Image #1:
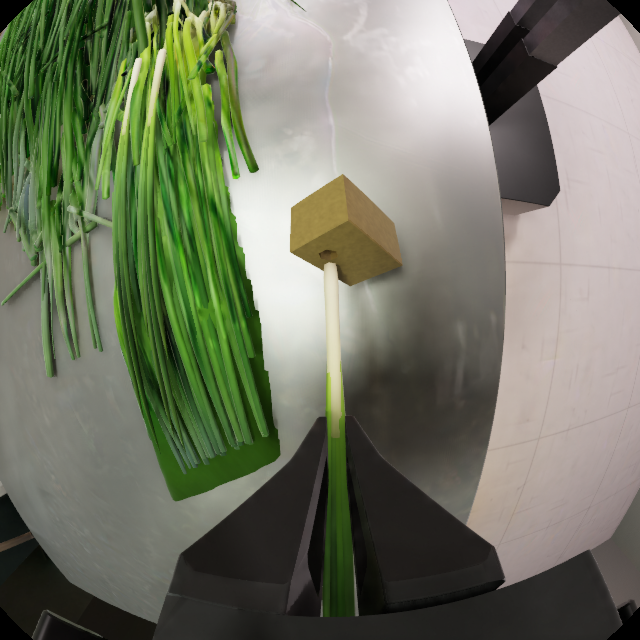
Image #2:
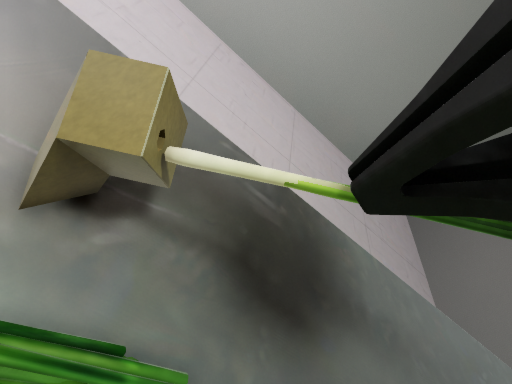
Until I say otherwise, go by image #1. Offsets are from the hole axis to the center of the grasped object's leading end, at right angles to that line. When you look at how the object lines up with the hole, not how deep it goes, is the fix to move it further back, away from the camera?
No
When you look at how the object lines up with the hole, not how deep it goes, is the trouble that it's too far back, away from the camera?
Yes
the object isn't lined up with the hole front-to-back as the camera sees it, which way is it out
back, away from the camera
